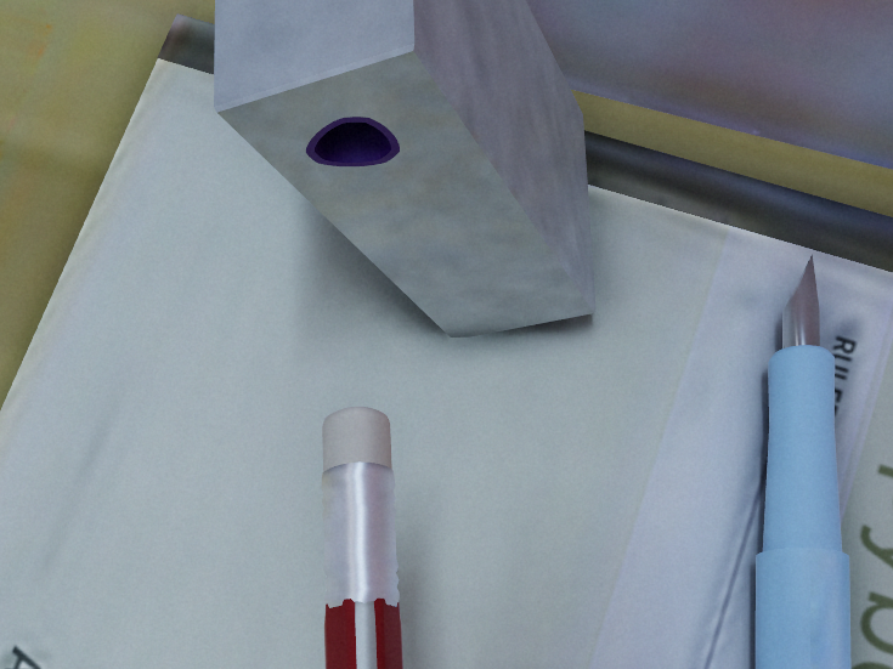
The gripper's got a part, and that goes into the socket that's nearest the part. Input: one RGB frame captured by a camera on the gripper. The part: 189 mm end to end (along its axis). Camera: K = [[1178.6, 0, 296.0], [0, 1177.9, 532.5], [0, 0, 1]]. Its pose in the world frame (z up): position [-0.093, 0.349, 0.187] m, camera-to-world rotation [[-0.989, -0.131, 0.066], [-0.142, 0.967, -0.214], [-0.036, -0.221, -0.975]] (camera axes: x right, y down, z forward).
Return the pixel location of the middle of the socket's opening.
[353, 144]
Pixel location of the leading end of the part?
[356, 414]
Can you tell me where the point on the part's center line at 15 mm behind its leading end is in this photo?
[361, 564]
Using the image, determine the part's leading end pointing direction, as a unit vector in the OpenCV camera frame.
[-0.02, -0.98, 0.20]
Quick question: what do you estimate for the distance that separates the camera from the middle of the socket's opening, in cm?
13.9 cm
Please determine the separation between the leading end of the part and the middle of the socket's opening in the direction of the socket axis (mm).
34.7
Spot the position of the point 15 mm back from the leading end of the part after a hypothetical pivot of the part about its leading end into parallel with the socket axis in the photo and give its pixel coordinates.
[358, 563]
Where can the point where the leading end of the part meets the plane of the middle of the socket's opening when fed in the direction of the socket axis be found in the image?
[350, 98]
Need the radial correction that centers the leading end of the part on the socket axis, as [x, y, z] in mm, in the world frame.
[-0.4, -0.1, -8.9]
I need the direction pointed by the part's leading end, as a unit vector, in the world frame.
[0.16, -0.99, 0.02]
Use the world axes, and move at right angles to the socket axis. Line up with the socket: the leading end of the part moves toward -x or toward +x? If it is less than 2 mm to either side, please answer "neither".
neither
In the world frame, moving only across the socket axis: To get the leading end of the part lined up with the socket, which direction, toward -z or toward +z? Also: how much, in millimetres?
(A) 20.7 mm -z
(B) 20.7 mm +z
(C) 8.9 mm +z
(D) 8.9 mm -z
D
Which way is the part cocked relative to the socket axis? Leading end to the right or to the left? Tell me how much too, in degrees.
1° left
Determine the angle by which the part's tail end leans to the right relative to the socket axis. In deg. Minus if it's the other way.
1
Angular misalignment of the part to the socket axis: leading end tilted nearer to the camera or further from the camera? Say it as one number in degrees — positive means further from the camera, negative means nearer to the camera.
-1
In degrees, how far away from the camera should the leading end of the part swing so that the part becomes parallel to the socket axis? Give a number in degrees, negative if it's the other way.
1
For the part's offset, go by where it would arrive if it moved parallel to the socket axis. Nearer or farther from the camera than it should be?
nearer
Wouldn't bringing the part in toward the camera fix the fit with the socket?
No
